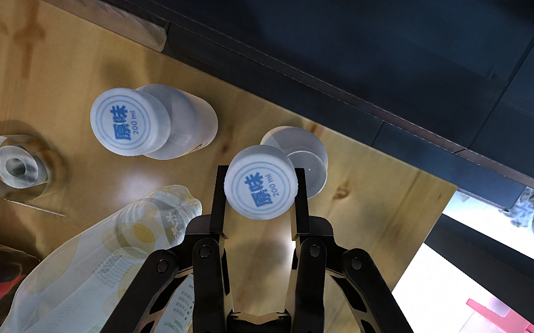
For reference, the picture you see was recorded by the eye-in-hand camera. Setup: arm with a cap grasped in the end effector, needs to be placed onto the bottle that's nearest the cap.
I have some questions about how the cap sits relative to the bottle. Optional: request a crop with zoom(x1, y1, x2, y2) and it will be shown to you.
zoom(160, 60, 370, 270)
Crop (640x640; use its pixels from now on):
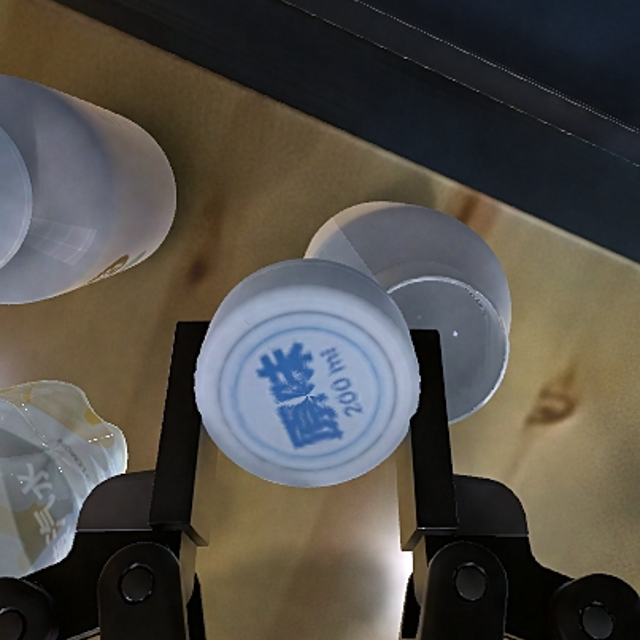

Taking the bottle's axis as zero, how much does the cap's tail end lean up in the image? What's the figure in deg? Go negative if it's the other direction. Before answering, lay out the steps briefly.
Leading end at (309,356)
10 mm back along its center line: (308,378)
If it were straight, that would be at (308,370)
The difference has a component of 8.1 px down in the image
At about 5.3 px/mm, that's 8.1 / 5.3 = 1.5 mm
Its tail end leans asin(1.5 / 10) = 9° that way, so its leading end points up in the image
Answer: -9

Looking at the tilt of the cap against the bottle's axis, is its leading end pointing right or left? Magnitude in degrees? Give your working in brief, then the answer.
Leading end at (309,356)
10 mm back along its center line: (308,378)
If it were straight, that would be at (308,370)
The difference has a component of 0.3 px left
At about 5.52 px/mm, that's 0.3 / 5.52 = 0.1 mm
Its tail end leans asin(0.1 / 10) = 1° that way, so its leading end points right
Answer: right, 1°

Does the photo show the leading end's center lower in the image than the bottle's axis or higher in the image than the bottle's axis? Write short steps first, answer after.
Leading end at (309,356), bottle at (429,352)
Gap along the axis ≈ 6.0 mm
Pushed straight on, it lands at (309,348)
Its miss has a component of 4.0 px up in the image
Scale that way ≈ 4.7 px/mm
Offset = 4.0 / 4.7 = 0.9 mm
Answer: higher

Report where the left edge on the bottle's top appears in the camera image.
(348,352)

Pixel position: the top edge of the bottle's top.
(432,271)

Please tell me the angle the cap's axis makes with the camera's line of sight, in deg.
23°

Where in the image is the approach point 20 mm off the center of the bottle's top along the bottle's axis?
(449,380)

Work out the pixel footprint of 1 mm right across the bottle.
4.8

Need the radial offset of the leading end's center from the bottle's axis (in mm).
24.7 mm
